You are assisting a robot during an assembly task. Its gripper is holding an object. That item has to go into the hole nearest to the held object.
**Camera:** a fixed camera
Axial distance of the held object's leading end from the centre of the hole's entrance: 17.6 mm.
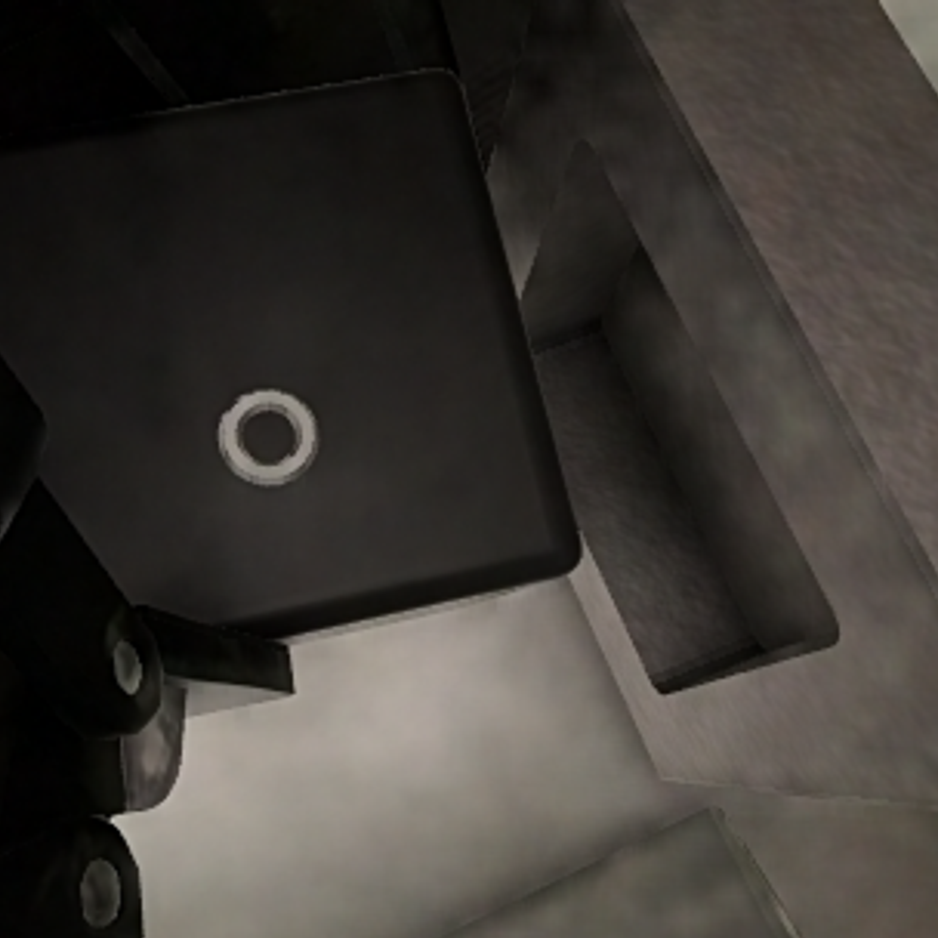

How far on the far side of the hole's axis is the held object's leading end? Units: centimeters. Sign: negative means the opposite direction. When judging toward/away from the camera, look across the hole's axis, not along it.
0.84

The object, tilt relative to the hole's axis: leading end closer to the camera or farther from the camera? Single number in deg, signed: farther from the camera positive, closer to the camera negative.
1

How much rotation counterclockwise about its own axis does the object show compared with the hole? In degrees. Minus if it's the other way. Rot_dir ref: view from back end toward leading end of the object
-8

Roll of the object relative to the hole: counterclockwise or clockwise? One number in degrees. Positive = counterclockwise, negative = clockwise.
-8

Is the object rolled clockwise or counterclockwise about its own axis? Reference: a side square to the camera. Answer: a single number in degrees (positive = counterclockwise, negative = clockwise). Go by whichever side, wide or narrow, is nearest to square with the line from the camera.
12

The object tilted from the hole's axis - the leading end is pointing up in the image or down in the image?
Down

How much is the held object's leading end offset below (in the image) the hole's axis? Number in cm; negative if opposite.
-2.16

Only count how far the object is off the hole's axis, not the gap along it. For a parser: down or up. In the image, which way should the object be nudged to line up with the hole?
down

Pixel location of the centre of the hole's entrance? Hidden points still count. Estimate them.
[625, 459]

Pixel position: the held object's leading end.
[470, 380]

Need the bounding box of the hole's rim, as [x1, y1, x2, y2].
[494, 129, 861, 694]

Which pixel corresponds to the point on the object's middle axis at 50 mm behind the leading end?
[183, 440]

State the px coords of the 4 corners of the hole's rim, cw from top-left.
[583, 129], [861, 664], [656, 694], [494, 344]

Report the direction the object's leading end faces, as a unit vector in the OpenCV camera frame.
[0.97, -0.21, 0.12]

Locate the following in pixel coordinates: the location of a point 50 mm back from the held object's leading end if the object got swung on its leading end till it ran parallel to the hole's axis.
[195, 482]

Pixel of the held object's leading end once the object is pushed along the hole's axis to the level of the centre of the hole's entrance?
[562, 346]
